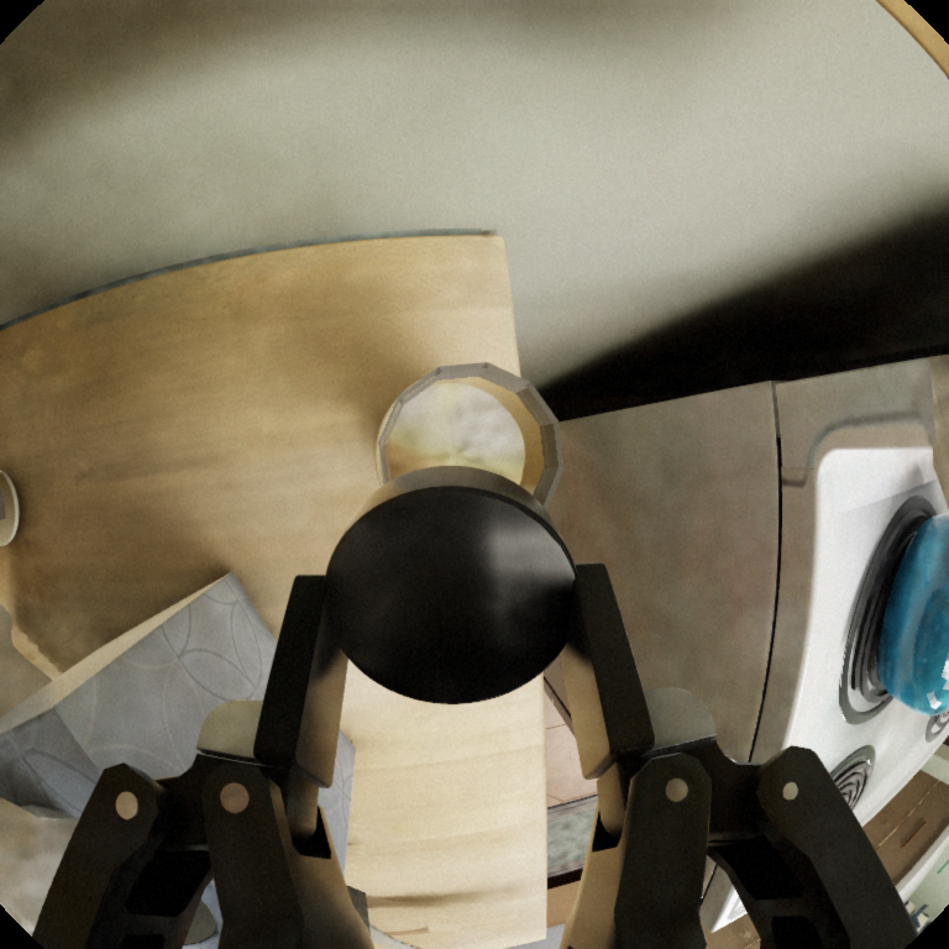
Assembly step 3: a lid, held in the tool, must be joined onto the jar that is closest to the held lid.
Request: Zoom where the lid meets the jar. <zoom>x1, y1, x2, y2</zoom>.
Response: <zoom>170, 220, 740, 790</zoom>
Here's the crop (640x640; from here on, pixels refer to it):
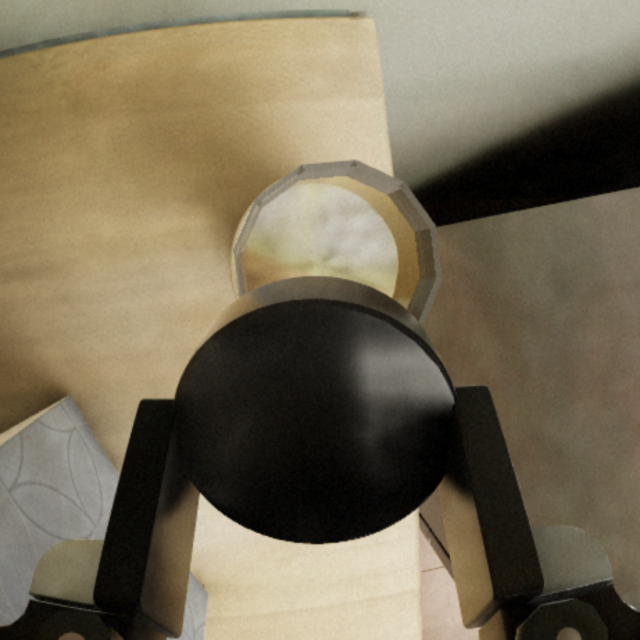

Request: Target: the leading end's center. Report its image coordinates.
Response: [316, 401]

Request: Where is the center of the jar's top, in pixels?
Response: [341, 264]

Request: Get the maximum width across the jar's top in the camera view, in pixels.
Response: 212 px

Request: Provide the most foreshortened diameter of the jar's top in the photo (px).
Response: 205 px

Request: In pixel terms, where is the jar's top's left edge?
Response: [233, 265]

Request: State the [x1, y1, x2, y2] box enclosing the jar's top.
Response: [235, 161, 440, 369]

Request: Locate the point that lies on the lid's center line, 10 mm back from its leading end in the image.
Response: [315, 428]

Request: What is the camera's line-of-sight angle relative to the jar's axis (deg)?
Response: 9.6°

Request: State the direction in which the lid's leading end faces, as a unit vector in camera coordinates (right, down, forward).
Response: [-0.04, -0.25, 0.97]

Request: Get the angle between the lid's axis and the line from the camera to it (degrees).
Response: 27.8°

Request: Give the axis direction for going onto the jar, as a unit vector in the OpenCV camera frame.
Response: [-0.17, -0.04, 0.99]

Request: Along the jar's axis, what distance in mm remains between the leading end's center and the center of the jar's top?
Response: Unclear when looking along the axis: probably 5 to 16 mm. A look from the side would help.

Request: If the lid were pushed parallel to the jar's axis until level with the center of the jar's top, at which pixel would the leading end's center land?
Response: [312, 392]

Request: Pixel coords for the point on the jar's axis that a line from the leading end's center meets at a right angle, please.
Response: [347, 264]

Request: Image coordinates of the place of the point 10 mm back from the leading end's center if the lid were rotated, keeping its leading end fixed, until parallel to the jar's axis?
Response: [322, 417]

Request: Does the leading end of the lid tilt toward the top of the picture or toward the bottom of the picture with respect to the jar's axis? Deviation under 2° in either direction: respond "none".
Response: Up

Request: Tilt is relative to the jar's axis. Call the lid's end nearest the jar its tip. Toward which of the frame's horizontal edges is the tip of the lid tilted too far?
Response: Toward the top edge

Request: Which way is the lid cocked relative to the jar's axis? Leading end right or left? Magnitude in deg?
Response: Right, 6.8°

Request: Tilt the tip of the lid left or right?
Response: Left

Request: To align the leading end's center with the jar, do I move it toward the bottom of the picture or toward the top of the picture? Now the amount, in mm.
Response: Up, 26 mm

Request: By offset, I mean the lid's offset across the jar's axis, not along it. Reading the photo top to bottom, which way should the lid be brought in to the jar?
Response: Toward the top
